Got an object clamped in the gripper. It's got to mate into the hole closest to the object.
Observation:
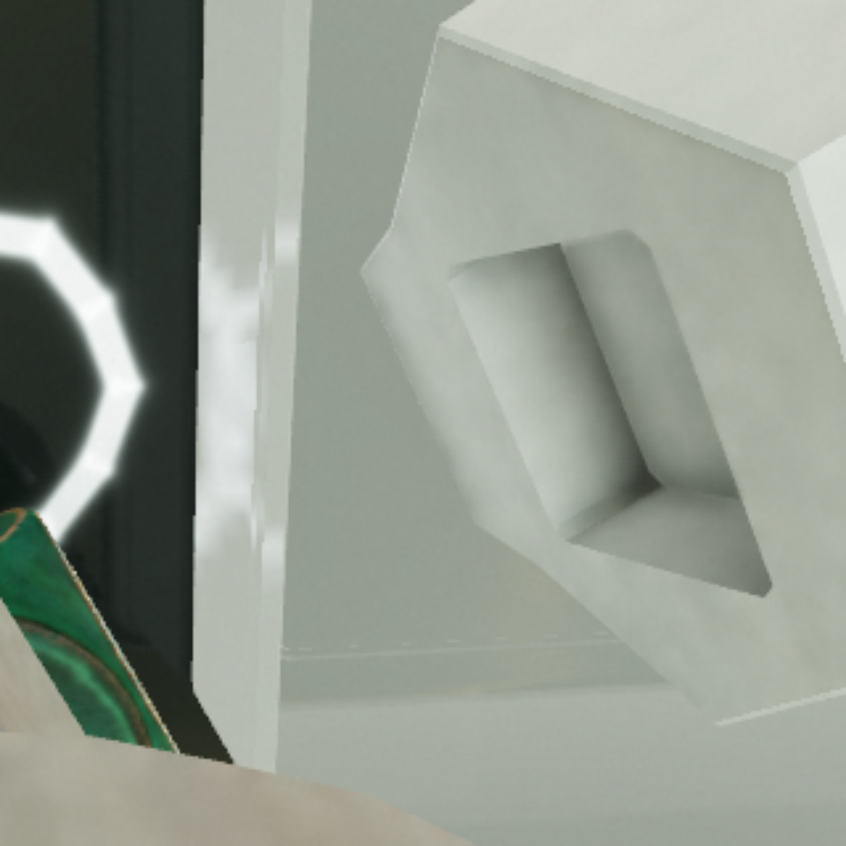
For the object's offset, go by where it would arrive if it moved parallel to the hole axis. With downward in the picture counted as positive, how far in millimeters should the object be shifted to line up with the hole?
+6 mm

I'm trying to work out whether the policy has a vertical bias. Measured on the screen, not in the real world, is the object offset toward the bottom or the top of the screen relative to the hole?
Top

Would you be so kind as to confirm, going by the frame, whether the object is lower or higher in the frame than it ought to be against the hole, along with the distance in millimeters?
Higher, 6 mm

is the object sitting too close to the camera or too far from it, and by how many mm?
too close to the camera, 6 mm

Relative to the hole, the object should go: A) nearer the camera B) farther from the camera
B
